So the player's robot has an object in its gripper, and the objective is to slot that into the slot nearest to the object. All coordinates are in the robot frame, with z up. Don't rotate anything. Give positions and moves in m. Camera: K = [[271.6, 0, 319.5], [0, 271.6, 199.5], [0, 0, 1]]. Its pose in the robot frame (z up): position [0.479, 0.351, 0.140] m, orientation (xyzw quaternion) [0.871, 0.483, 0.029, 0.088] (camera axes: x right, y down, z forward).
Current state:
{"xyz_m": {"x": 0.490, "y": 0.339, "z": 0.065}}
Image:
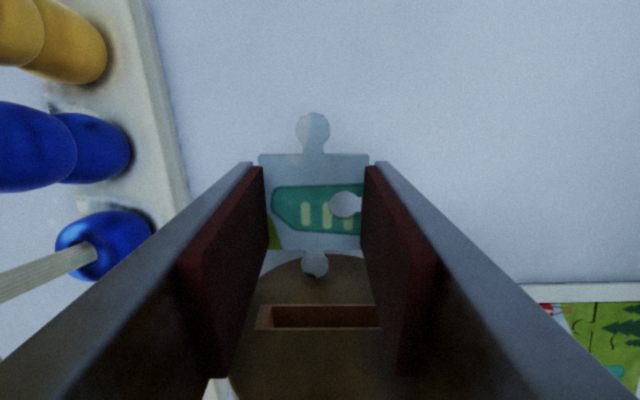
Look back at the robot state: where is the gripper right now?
{"x": 0.490, "y": 0.339, "z": 0.065}
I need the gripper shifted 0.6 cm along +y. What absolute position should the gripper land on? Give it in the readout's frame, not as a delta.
{"x": 0.490, "y": 0.345, "z": 0.065}
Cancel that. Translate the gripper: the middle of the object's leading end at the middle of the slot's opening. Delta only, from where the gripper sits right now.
{"x": 0.006, "y": 0.002, "z": 0.014}
